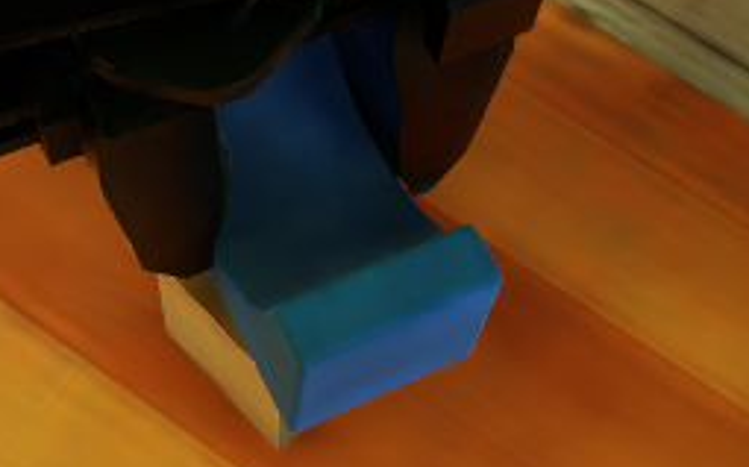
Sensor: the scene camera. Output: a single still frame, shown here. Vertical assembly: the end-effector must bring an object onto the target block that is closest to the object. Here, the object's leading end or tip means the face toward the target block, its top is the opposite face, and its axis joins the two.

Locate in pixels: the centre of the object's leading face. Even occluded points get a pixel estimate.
[292, 224]
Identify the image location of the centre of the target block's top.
[285, 265]
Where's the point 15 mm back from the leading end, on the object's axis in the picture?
[299, 179]
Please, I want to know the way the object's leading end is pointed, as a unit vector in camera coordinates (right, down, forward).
[-0.10, 0.37, 0.92]
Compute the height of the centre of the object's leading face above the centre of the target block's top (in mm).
9.2
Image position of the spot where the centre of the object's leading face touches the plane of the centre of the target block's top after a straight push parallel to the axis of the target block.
[291, 249]
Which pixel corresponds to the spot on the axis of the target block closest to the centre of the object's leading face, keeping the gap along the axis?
[286, 240]
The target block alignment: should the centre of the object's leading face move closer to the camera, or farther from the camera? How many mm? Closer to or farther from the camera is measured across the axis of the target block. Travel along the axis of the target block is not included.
2.7 mm closer
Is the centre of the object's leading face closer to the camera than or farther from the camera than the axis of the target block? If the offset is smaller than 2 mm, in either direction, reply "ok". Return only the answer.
Farther
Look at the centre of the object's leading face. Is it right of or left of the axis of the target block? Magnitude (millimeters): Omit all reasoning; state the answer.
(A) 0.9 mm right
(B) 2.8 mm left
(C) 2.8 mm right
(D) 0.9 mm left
A
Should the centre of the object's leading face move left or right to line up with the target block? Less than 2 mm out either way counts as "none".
none
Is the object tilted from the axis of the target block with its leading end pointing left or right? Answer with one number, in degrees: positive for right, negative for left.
-3
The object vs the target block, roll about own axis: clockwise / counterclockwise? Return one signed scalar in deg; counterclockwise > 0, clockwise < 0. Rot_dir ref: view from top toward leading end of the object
-16
